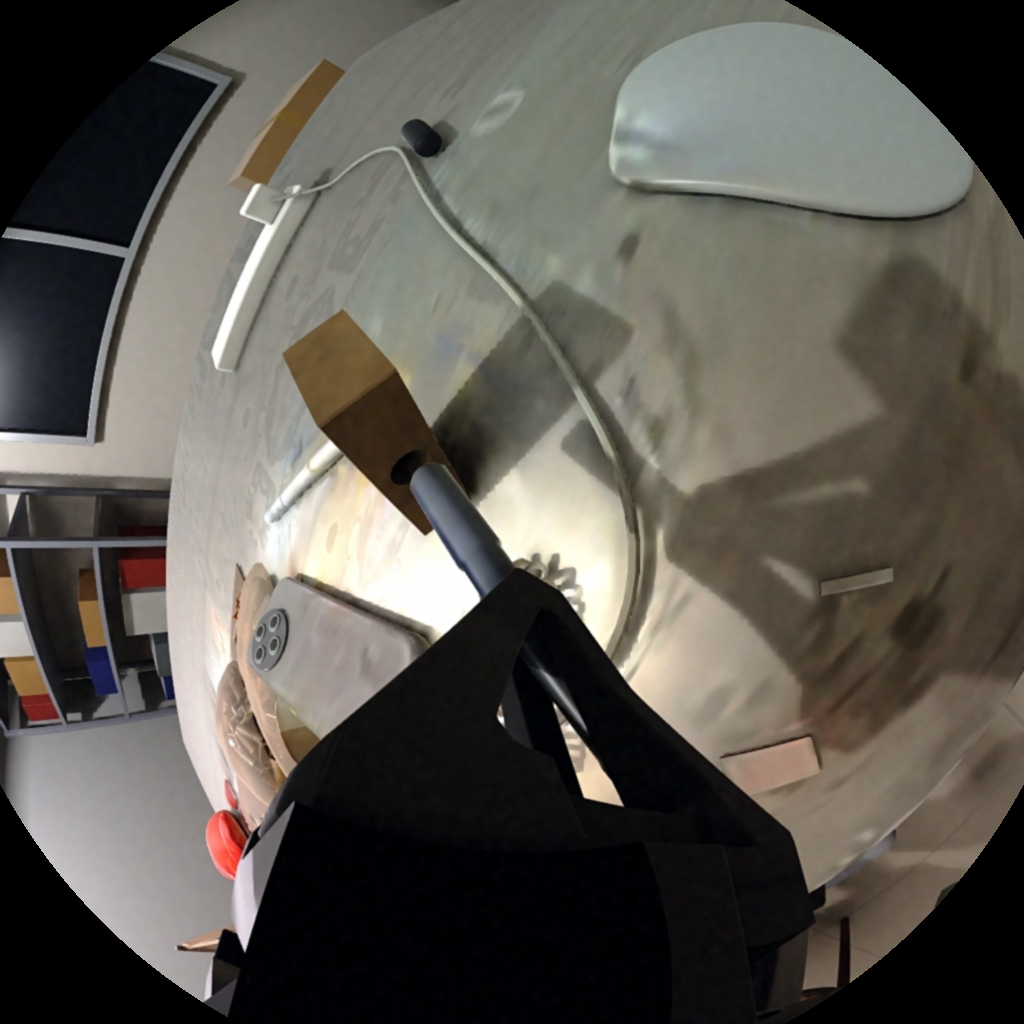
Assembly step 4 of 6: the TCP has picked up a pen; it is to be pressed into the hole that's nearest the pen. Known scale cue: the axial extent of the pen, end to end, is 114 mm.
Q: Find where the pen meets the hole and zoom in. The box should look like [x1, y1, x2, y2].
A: [340, 410, 530, 600]
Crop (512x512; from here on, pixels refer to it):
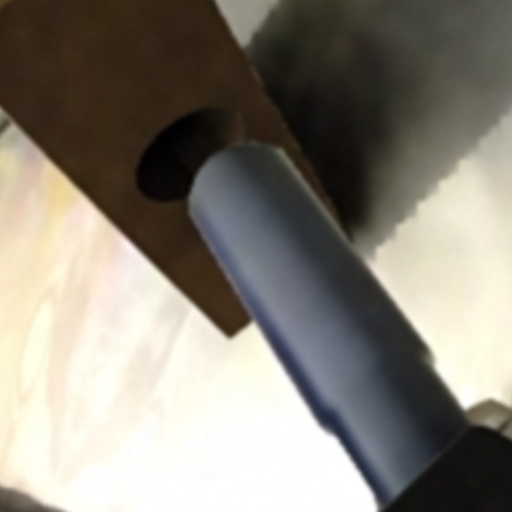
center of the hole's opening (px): x=191, y=155
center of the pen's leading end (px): x=231, y=174
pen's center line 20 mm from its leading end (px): x=310, y=292
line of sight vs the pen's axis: 48 deg
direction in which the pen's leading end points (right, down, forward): [-0.54, -0.67, 0.50]
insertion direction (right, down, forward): [-0.60, -0.69, 0.40]
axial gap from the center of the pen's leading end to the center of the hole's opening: 8 mm
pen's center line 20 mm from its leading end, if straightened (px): x=323, y=295
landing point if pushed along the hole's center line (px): x=197, y=129

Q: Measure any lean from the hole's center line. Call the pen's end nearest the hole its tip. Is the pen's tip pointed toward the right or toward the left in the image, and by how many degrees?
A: Toward the right, 3°

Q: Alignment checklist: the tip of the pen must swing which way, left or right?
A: left

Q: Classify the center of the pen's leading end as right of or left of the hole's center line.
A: right

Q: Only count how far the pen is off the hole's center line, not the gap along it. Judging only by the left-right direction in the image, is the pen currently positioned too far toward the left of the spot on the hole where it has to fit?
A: No

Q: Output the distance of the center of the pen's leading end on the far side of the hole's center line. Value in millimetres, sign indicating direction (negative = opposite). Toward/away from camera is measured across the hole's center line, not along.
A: -3

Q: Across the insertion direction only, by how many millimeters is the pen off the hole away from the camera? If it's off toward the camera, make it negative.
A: -3 mm

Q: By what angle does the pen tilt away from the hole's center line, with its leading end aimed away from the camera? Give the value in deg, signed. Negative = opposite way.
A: 6
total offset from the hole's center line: 4 mm
